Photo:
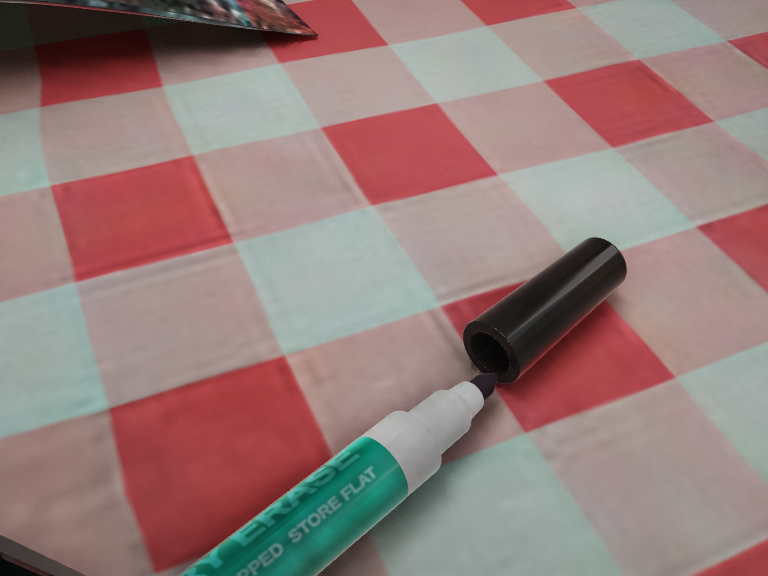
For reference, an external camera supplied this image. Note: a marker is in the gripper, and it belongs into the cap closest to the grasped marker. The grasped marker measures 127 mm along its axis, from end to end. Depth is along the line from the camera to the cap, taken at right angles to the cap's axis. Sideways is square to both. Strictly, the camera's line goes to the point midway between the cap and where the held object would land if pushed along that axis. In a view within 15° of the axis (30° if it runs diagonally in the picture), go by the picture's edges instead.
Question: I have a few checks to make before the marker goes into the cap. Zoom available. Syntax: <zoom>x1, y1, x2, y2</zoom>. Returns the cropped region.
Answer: <zoom>380, 270, 550, 440</zoom>
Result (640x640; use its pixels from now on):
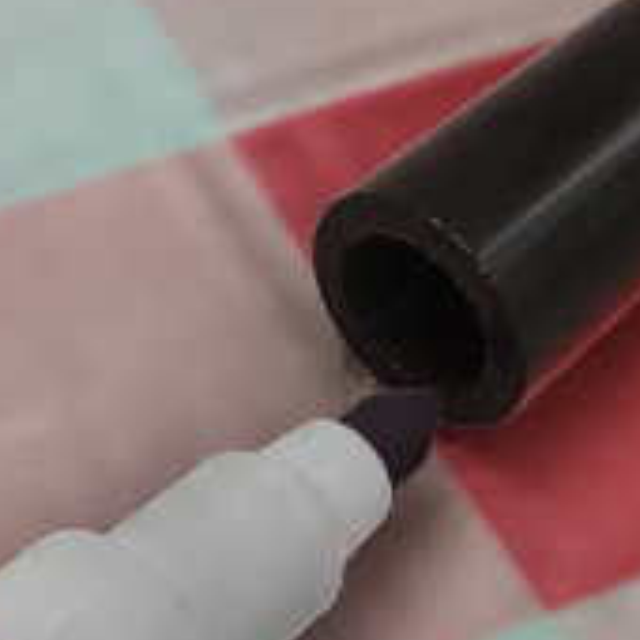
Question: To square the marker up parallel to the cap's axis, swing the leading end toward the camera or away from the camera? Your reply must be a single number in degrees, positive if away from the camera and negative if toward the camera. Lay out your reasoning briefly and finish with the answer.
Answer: If it were straight, the marker would be seen about 57° from end-on
It's seen about 53° from end-on
Its tail end leans 57 - 53 = 4° toward the camera, so its leading end points away from the camera
Final answer: -4
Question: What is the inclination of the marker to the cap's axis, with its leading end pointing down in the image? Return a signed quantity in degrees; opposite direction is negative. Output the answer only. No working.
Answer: 1
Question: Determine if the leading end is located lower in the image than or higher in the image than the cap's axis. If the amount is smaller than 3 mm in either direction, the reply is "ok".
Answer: Lower
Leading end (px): x=436, y=396
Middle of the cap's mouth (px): x=413, y=314
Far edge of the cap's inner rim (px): x=374, y=347
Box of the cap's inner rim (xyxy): [342, 235, 485, 392]
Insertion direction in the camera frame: [0.71, -0.48, 0.51]
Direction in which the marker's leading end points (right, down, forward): [0.70, -0.44, 0.56]
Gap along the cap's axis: 2.6 mm
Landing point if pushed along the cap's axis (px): x=464, y=373
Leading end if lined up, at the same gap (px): x=384, y=337
